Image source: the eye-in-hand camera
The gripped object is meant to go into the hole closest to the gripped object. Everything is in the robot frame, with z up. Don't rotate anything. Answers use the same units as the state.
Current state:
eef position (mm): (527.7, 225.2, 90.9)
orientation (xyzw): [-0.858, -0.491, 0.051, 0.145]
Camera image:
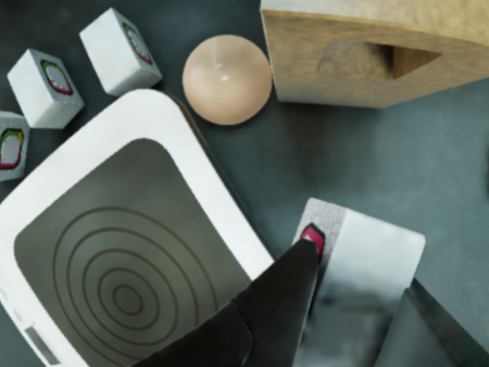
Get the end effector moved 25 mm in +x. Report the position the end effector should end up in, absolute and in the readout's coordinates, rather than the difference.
(552.7, 225.2, 90.9)
